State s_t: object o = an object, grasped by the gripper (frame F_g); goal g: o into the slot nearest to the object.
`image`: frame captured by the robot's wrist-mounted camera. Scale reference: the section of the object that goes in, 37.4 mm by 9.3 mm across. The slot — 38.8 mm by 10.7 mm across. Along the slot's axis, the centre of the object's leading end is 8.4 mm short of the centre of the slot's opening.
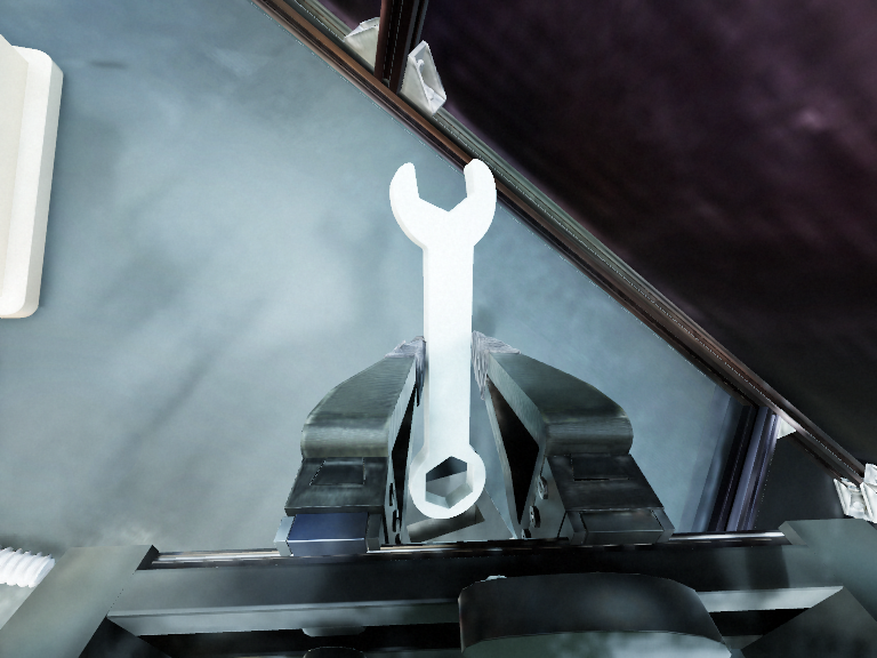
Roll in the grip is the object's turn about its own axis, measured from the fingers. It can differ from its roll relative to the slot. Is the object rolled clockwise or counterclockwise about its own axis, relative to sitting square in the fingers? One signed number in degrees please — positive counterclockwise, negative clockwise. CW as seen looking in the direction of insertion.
16
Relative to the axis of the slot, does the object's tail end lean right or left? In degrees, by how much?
0°
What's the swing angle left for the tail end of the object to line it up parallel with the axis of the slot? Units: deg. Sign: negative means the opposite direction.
0
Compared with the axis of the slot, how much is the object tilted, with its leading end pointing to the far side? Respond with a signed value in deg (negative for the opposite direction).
-11
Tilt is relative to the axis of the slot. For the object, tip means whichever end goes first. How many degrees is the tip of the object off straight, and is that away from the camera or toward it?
11°, toward the camera
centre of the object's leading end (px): (446, 511)
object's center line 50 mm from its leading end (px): (447, 417)
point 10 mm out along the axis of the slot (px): (446, 508)
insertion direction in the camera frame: [0.00, 0.94, 0.35]
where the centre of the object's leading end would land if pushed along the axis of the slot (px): (446, 523)
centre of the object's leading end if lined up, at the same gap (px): (446, 511)
